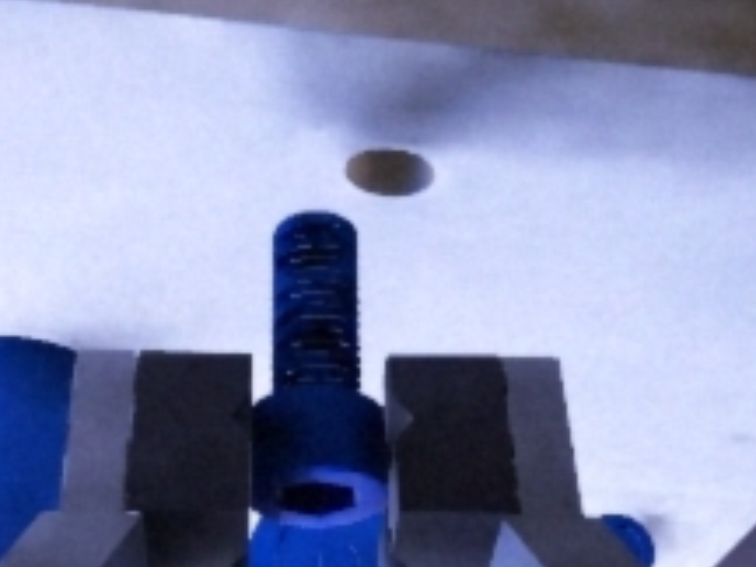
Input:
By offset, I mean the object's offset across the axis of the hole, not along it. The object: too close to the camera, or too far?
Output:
Too close
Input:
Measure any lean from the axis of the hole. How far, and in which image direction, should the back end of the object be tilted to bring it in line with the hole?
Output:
6° to the left
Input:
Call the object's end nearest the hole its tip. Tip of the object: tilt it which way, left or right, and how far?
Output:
6° to the right
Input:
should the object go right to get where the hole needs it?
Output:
yes
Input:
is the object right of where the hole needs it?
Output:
no
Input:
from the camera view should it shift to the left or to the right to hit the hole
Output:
to the right
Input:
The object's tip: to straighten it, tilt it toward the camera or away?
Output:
Toward, by 7°.
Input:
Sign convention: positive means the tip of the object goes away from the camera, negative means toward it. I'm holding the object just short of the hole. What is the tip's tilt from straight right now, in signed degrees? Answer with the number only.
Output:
7
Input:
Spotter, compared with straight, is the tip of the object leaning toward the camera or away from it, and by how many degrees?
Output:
Away from the camera, 7°
